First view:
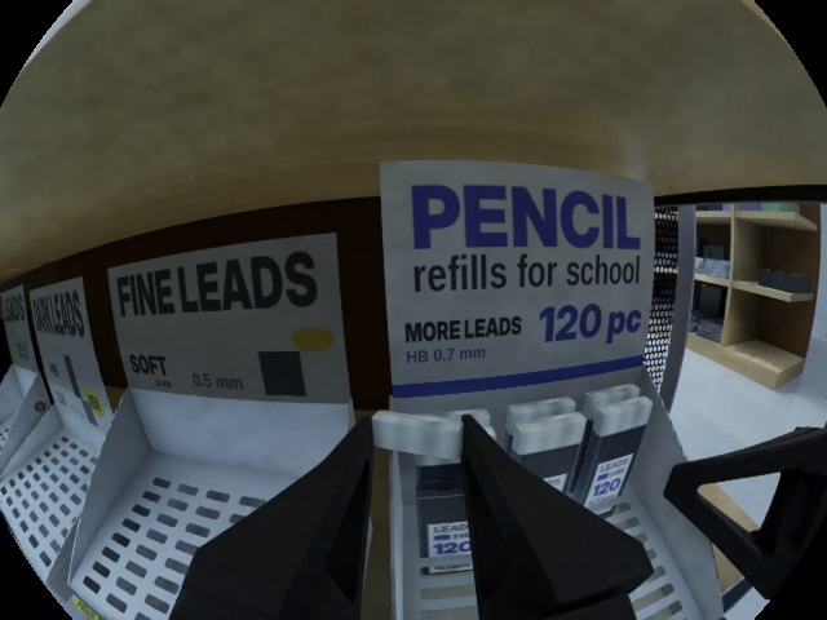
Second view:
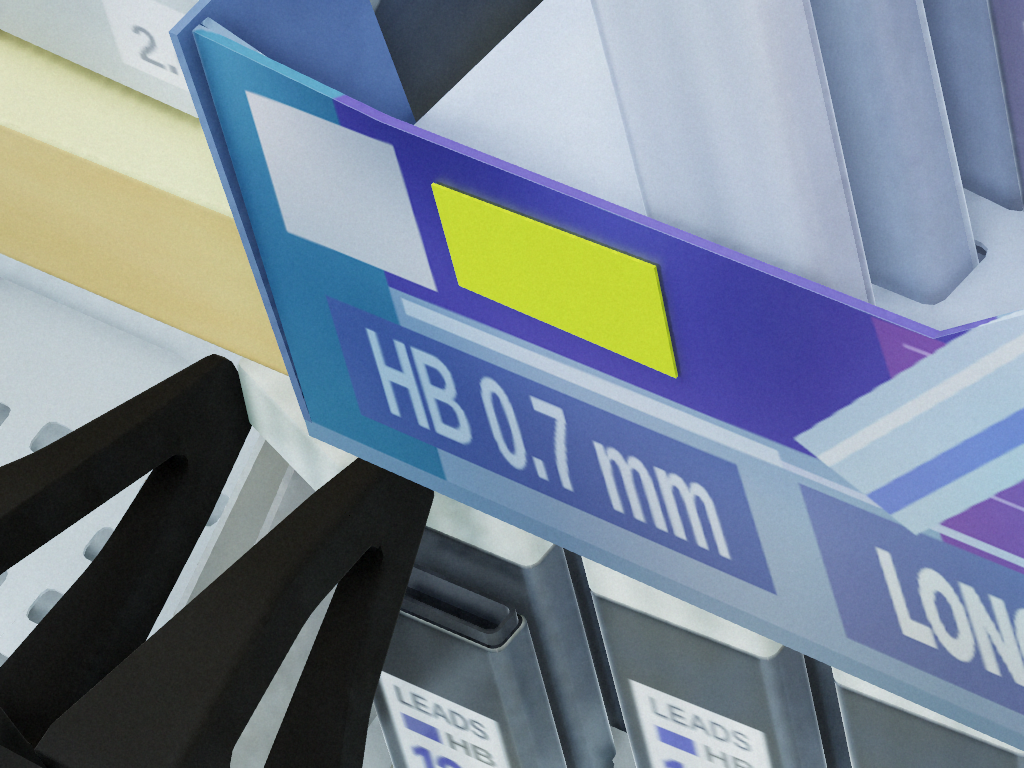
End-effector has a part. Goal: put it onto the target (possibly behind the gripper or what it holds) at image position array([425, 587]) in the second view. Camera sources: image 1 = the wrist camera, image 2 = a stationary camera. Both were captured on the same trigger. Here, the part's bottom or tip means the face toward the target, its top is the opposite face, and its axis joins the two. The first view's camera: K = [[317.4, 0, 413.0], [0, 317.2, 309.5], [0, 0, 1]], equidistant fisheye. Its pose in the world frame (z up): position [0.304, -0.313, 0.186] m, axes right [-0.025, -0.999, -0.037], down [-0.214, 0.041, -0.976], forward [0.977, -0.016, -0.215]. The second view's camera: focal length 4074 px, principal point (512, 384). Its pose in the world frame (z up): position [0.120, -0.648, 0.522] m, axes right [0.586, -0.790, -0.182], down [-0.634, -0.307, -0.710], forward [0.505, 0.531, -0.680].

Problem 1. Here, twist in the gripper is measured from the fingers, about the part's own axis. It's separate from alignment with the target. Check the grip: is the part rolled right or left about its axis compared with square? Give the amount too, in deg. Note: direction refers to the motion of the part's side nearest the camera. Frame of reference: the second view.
Left, 19°

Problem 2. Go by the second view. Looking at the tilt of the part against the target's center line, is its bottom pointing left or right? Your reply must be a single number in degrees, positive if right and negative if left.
-4

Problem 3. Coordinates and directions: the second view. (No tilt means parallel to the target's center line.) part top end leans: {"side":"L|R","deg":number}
{"side":"R","deg":4}

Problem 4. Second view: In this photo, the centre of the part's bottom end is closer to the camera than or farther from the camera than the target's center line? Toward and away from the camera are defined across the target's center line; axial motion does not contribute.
Farther

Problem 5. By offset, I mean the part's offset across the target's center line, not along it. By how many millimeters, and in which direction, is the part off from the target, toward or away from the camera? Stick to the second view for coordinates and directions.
11.3 mm away from the camera

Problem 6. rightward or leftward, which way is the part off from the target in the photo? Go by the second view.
leftward

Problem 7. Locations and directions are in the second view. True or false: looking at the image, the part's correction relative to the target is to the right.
True

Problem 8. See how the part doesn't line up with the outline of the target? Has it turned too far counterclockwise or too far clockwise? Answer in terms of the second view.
clockwise

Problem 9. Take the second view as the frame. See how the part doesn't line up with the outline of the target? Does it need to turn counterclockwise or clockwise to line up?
counterclockwise

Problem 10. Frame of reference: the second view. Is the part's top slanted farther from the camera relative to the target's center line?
Yes

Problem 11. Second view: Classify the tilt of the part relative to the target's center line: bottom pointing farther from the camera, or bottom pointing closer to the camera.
Closer

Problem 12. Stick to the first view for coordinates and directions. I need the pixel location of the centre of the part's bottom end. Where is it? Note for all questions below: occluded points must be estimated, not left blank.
(416, 448)

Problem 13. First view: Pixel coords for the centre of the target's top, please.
(455, 484)

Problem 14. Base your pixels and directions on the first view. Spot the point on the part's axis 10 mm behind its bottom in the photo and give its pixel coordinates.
(416, 424)

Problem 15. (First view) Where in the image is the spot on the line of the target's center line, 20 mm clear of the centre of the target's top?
(457, 444)

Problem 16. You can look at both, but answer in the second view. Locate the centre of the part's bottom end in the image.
(322, 463)

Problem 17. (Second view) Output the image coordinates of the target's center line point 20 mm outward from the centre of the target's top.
(398, 493)

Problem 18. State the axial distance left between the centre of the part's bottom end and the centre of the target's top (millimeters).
19.4 mm

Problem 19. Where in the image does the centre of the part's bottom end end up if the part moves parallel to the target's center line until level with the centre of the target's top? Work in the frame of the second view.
(350, 553)

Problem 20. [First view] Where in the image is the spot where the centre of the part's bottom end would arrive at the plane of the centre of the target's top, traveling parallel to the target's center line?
(418, 486)

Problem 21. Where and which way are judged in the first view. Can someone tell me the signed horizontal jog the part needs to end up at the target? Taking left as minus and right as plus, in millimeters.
+14.5 mm

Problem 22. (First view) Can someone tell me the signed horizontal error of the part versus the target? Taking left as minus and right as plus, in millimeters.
-14.5 mm
